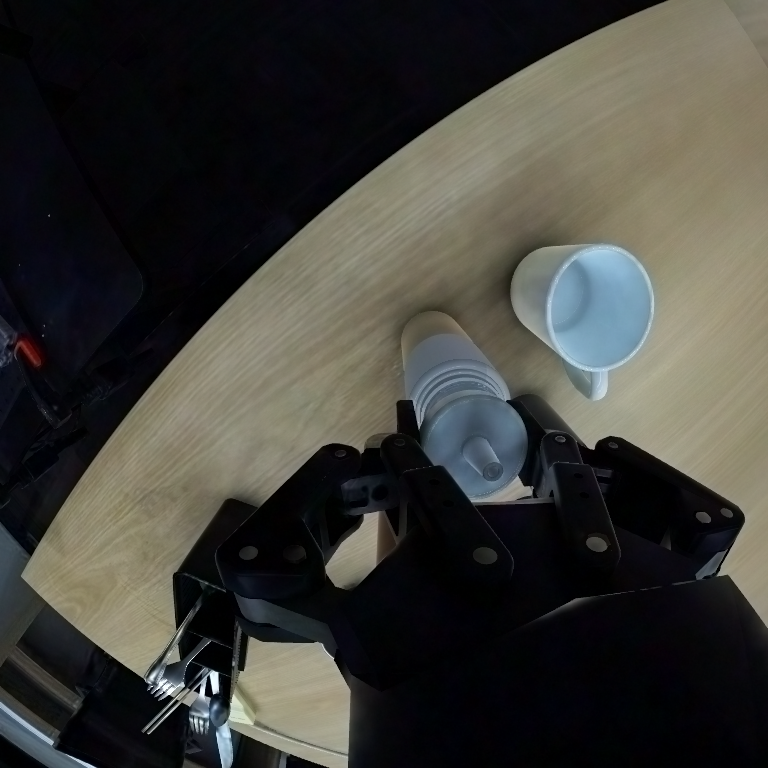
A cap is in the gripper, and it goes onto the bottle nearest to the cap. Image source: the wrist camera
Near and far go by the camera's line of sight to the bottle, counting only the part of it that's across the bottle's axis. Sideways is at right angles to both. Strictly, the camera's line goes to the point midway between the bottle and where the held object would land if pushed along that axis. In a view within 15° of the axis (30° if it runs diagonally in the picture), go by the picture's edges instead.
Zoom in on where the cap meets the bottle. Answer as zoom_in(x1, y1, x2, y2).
zoom_in(370, 310, 600, 540)
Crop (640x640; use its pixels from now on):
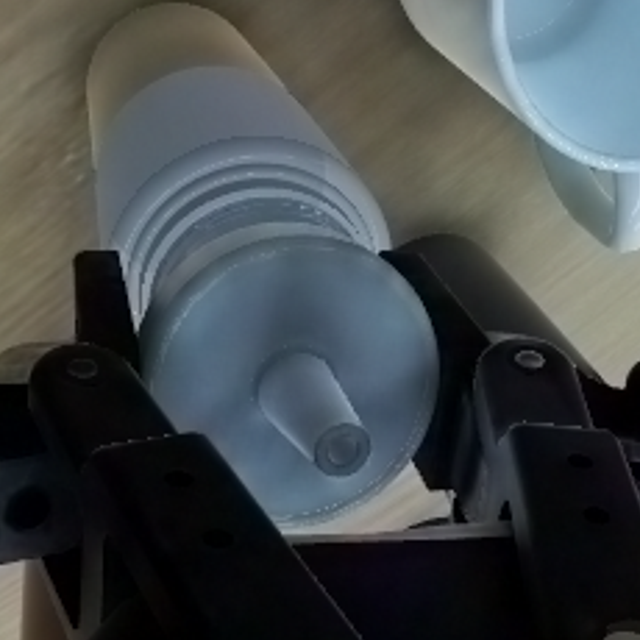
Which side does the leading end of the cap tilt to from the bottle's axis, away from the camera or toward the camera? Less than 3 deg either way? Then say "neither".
Away
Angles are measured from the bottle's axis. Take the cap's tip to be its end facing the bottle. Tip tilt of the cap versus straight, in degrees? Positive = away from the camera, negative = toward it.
+11.3°
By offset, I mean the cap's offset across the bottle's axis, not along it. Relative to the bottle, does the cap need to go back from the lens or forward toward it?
Back from the lens, 2.5 mm.
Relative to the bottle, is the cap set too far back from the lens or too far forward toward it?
Too far forward toward the lens, 2.5 mm.
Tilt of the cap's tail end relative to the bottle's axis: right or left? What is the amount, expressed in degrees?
6.1 deg right
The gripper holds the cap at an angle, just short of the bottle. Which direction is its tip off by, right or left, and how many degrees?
Left, 6.1 degrees
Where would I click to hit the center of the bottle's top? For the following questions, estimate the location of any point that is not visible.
[265, 316]
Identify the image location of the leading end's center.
[278, 367]
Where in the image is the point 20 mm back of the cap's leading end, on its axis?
[313, 411]
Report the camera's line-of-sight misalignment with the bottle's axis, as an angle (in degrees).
27.7
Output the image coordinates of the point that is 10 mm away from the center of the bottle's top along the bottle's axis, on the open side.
[277, 346]
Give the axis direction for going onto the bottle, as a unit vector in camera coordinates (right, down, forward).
[0.02, -0.34, 0.94]
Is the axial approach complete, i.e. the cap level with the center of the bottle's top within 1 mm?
No
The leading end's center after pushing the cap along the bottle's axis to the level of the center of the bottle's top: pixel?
[254, 305]
